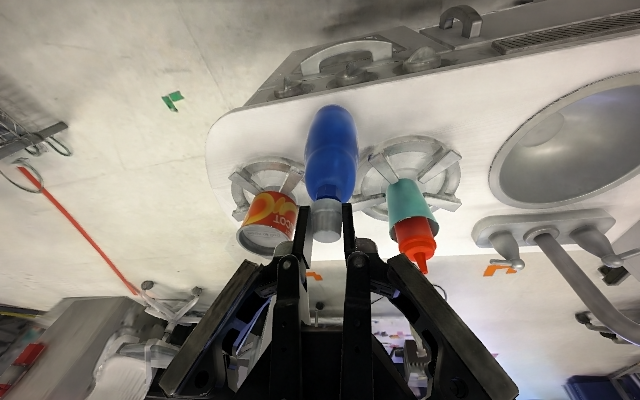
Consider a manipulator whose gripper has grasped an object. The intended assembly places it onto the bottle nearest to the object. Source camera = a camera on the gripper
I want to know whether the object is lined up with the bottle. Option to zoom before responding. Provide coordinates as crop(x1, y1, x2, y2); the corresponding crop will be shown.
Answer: crop(290, 160, 390, 260)
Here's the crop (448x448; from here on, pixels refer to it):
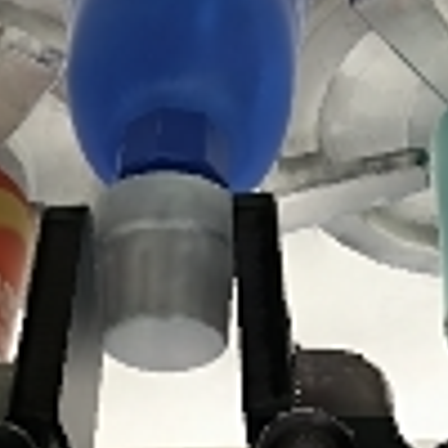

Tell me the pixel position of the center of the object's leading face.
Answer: (166,215)

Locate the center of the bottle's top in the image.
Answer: (169,194)

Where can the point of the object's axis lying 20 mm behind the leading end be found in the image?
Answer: (164,326)

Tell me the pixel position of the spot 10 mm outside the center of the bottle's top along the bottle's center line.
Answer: (166,238)

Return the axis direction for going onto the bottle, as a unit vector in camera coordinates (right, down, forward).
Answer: [0.08, -0.68, 0.73]

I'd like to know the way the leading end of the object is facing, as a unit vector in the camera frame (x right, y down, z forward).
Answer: [0.04, -0.80, 0.59]

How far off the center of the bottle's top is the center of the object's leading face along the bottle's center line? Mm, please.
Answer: 5 mm

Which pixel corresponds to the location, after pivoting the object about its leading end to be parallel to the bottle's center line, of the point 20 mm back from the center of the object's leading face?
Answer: (158,312)

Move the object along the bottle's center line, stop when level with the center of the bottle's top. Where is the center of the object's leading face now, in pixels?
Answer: (168,195)

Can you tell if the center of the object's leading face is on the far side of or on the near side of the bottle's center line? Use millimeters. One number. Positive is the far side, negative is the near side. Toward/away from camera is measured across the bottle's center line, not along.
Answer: 0

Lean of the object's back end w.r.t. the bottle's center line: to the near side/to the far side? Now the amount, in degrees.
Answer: far side, 10°

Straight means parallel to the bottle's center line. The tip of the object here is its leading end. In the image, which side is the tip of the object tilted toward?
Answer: Left

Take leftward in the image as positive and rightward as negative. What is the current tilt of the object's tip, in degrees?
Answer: 3°

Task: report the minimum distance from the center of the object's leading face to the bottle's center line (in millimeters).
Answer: 0 mm
